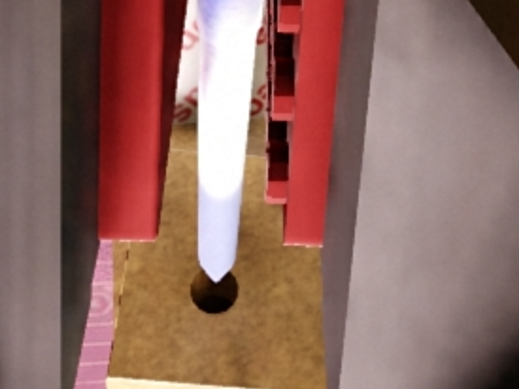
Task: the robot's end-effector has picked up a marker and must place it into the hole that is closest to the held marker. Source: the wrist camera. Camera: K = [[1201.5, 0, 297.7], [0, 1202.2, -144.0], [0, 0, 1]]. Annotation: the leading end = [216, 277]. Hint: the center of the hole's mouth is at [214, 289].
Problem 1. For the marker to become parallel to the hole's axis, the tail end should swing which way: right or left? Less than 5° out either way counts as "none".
none

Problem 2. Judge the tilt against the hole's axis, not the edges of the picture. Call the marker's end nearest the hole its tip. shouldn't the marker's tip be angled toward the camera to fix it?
yes

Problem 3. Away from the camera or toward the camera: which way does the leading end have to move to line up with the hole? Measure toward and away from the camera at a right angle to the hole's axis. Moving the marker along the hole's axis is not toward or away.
Toward

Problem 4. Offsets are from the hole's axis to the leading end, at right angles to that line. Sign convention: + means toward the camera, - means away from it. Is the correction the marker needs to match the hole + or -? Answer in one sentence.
The correction is +.
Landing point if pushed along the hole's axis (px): [216, 283]
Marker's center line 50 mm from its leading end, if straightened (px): [215, 149]
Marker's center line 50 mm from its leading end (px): [220, 188]
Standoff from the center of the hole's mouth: 2.7 mm
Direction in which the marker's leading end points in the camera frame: [-0.07, 0.57, 0.82]
